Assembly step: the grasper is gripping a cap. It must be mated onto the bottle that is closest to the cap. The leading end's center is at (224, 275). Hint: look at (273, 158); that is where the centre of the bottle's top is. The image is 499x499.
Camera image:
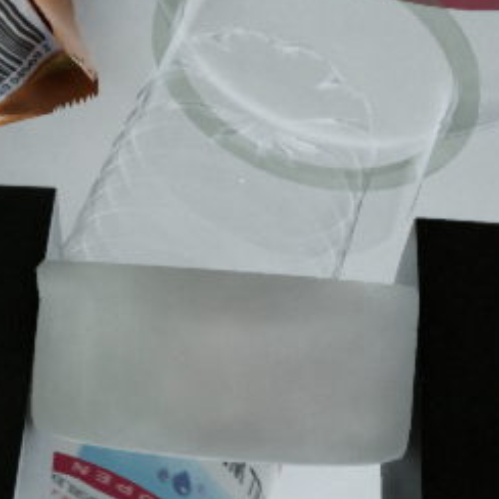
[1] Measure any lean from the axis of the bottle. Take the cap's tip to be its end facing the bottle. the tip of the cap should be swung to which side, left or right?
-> right
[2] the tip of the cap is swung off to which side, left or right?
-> left
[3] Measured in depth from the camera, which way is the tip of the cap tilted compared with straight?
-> Toward the camera
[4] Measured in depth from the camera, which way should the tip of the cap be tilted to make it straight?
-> Away from the camera
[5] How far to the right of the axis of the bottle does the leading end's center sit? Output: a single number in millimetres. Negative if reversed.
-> 0
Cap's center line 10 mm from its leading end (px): (217, 418)
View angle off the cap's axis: 89°
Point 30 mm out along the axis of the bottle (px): (140, 487)
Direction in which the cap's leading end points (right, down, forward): [0.07, -0.97, 0.21]
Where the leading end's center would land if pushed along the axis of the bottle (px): (271, 158)
